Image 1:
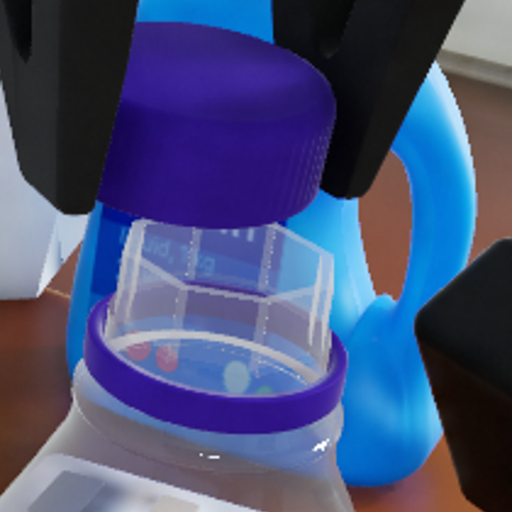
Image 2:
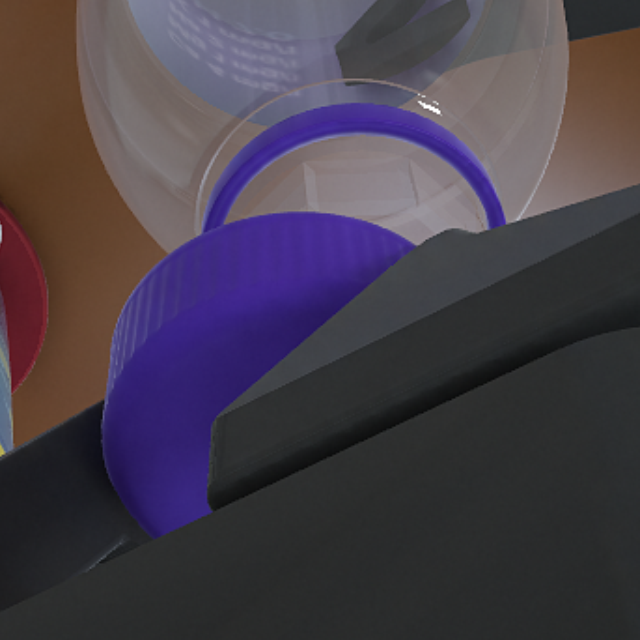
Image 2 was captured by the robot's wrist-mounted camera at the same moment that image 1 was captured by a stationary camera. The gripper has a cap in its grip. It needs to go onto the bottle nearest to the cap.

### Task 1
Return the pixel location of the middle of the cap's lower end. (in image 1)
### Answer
[185, 164]

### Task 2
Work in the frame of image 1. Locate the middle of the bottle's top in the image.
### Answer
[230, 252]

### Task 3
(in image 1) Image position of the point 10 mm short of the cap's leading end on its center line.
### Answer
[199, 80]

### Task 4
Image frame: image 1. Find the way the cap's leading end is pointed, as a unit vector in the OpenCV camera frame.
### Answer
[-0.16, 0.94, 0.30]

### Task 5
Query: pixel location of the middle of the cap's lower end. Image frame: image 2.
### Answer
[294, 361]

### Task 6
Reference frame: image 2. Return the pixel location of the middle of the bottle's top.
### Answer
[363, 316]

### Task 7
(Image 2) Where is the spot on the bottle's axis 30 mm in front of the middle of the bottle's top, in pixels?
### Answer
[397, 536]

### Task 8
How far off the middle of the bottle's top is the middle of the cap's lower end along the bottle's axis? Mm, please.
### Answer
8.8 mm

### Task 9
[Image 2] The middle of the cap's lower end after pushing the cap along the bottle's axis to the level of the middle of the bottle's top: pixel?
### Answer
[290, 307]

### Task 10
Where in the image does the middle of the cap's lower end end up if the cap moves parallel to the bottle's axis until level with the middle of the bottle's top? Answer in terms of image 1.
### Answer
[174, 238]

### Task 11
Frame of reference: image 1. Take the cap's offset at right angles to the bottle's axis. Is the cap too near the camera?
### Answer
No

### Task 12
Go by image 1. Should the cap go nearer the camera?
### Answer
Yes

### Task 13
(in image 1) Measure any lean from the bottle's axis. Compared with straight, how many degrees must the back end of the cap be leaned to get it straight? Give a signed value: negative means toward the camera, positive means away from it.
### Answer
+7°

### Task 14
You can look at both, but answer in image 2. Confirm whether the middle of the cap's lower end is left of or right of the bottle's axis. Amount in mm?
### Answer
6.3 mm left
